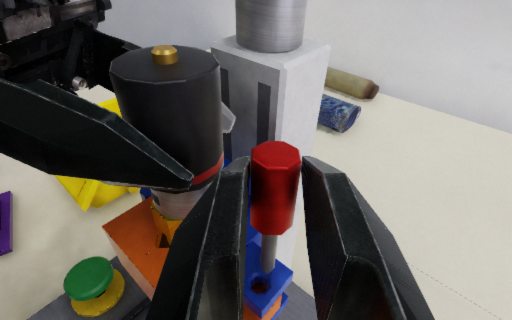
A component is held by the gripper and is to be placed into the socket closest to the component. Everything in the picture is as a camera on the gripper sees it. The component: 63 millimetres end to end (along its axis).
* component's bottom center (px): (266, 271)
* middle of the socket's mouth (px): (259, 283)
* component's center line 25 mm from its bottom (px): (269, 234)
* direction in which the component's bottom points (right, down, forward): [-0.02, 0.80, 0.59]
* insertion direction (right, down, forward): [-0.02, 0.77, 0.63]
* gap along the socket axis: 0.0012 m
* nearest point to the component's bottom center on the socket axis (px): (259, 281)
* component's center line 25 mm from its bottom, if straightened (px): (269, 237)
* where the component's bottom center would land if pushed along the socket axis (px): (266, 273)

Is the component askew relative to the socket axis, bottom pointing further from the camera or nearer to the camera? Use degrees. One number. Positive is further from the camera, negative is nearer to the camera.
-2.9

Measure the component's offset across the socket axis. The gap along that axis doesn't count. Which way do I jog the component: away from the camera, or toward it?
toward

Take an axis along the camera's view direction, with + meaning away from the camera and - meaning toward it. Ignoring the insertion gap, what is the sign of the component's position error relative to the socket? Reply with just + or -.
+
